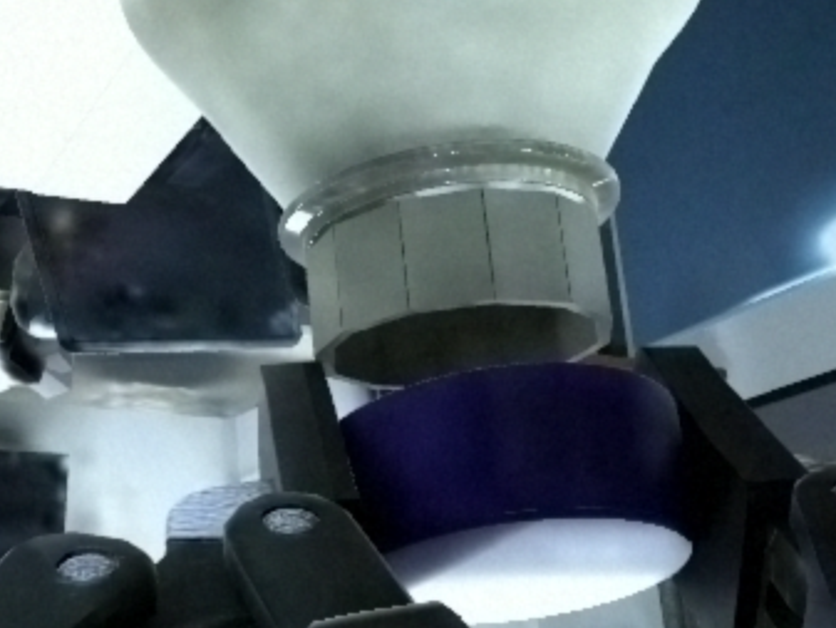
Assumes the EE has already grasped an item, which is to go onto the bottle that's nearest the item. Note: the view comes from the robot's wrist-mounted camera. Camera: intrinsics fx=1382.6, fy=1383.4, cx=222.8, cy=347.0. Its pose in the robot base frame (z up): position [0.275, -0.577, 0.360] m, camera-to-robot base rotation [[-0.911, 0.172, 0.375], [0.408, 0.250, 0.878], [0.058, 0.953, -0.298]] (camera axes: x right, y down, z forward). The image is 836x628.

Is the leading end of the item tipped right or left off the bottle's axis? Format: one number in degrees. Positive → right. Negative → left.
-1
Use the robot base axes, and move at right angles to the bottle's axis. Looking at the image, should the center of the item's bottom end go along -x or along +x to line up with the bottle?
+x
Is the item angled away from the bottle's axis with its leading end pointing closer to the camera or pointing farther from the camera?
farther
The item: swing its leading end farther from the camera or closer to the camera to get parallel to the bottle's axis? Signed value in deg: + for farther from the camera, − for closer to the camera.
-9
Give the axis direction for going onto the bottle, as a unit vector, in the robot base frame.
[0.00, 0.00, -1.00]
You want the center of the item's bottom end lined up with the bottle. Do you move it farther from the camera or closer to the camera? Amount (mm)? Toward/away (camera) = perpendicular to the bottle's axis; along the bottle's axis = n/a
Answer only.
1 mm farther
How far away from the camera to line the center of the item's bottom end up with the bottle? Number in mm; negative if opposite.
1
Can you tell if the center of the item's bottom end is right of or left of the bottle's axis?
right
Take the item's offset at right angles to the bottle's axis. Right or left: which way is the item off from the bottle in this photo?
It's off to the right.
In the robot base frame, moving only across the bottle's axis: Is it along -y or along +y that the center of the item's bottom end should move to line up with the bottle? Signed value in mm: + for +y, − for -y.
0
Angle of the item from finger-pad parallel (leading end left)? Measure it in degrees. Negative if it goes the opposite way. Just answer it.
0
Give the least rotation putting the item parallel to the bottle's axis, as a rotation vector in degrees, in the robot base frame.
[-8, 3, 0]
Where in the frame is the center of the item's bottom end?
[492, 435]
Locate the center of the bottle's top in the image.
[463, 349]
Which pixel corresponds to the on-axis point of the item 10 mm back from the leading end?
[504, 517]
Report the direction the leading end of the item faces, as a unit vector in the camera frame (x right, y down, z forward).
[-0.05, -0.89, 0.44]
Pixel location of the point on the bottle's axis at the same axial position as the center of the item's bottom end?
[473, 438]
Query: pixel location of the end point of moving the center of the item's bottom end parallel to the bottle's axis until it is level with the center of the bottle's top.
[481, 346]
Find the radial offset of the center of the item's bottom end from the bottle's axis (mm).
2
